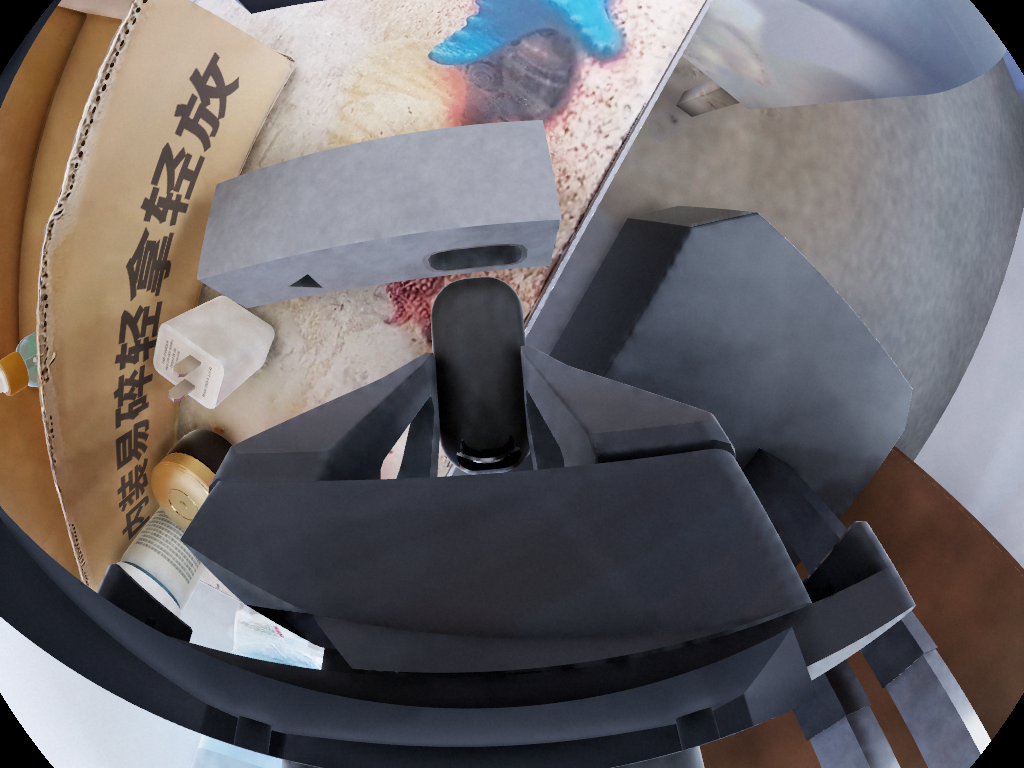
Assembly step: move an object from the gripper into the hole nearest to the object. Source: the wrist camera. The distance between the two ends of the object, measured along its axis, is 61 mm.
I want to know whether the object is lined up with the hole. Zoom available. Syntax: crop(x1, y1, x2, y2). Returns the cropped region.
crop(270, 160, 620, 510)
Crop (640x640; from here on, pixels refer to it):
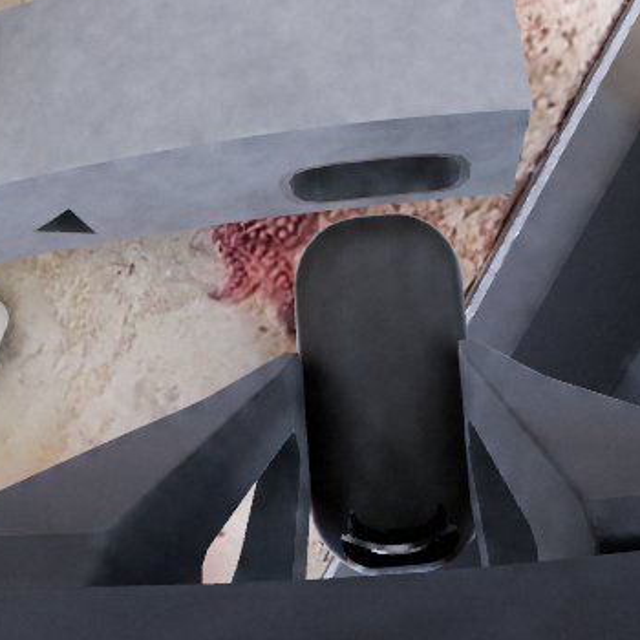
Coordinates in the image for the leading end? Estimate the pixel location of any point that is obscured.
(372, 219)
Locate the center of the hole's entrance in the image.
(375, 179)
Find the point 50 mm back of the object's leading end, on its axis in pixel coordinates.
(398, 506)
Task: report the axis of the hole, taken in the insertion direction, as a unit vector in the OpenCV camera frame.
[-0.10, -0.98, 0.15]
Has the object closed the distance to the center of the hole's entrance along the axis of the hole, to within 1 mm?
no
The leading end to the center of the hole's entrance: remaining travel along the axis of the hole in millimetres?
8.8 mm
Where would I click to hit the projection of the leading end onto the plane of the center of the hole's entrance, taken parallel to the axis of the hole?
(369, 175)
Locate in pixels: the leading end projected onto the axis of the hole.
(378, 222)
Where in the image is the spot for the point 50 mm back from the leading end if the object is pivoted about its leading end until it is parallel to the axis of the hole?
(397, 506)
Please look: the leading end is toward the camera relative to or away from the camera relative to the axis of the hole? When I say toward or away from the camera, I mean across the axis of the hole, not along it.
toward
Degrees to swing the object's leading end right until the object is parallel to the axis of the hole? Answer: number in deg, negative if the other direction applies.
0
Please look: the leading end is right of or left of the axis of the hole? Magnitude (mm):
left, 1.0 mm
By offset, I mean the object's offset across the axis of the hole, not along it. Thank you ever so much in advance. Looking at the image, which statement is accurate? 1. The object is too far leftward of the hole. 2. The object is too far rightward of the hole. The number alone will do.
1
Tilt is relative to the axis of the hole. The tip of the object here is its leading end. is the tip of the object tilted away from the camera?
no
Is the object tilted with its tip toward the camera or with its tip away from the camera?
It's tilted 2° with its tip toward the camera.
